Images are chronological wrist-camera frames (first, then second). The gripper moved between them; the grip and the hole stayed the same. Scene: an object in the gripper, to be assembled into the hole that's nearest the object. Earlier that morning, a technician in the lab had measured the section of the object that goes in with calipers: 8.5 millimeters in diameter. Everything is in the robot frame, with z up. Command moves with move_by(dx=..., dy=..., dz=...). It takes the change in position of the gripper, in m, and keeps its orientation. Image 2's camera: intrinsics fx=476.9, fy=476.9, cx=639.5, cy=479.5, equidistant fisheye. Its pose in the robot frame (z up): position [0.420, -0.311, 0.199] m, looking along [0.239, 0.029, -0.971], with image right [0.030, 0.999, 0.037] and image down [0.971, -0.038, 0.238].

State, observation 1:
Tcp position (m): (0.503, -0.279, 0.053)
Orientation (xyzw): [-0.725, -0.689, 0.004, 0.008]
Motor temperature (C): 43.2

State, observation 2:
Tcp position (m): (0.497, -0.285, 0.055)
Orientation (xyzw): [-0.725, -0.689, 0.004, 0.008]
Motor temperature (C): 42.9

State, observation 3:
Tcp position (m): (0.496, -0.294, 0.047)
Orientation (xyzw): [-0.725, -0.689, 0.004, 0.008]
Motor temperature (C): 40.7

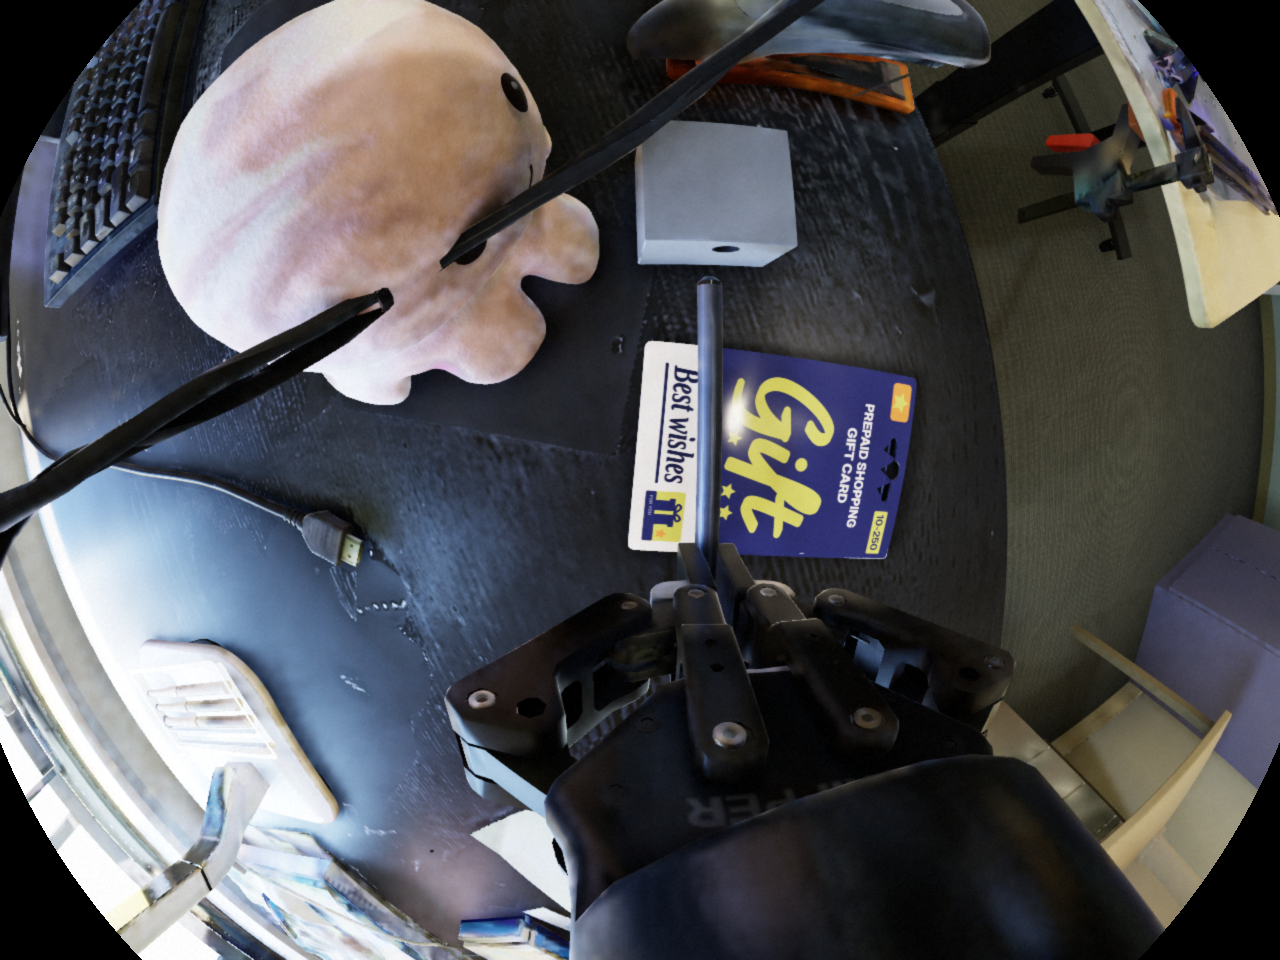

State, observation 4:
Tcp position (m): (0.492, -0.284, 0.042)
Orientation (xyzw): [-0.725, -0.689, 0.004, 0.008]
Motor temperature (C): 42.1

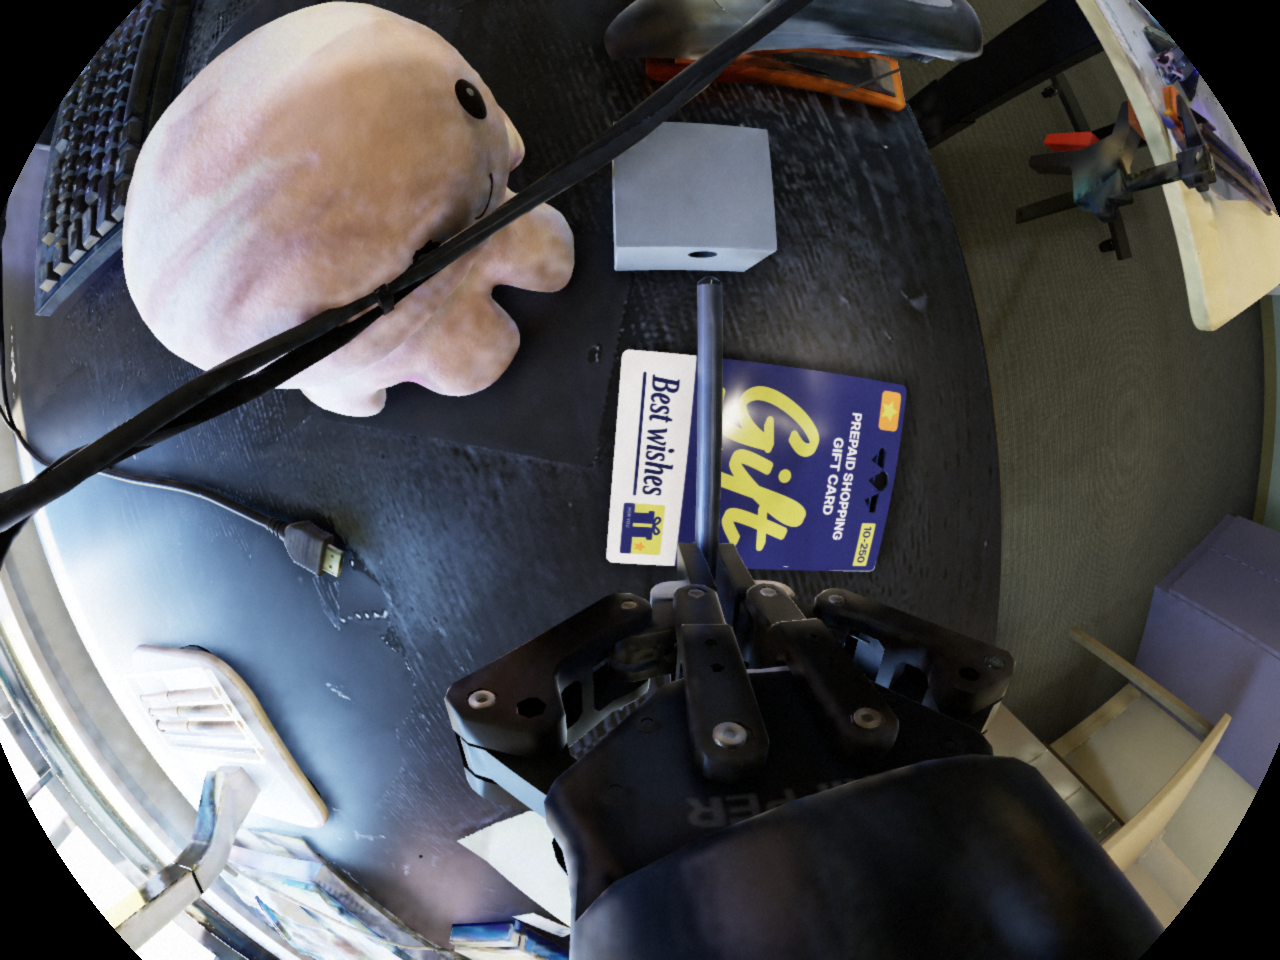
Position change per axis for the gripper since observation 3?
(-0.004, 0.010, -0.005)

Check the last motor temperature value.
42.1 C
